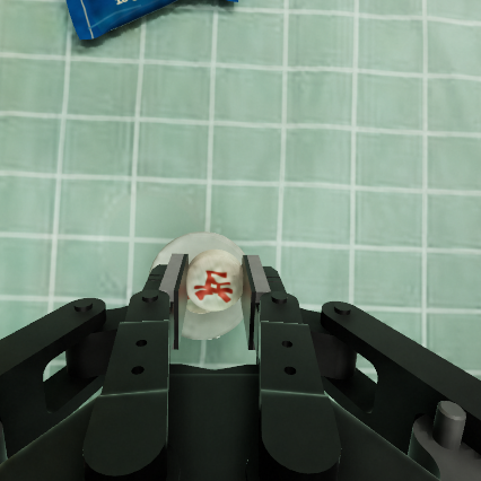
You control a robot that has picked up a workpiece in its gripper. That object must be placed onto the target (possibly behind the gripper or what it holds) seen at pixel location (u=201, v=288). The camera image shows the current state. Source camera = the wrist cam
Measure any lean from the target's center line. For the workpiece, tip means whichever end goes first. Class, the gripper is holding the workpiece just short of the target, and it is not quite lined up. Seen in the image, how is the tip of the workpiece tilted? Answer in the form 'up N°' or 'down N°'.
up 15°
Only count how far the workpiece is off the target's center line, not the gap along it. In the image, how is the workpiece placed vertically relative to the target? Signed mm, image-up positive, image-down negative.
+8 mm
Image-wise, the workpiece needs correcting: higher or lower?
Lower
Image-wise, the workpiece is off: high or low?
High
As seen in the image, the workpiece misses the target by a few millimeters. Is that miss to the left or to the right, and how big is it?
To the right, 7 mm
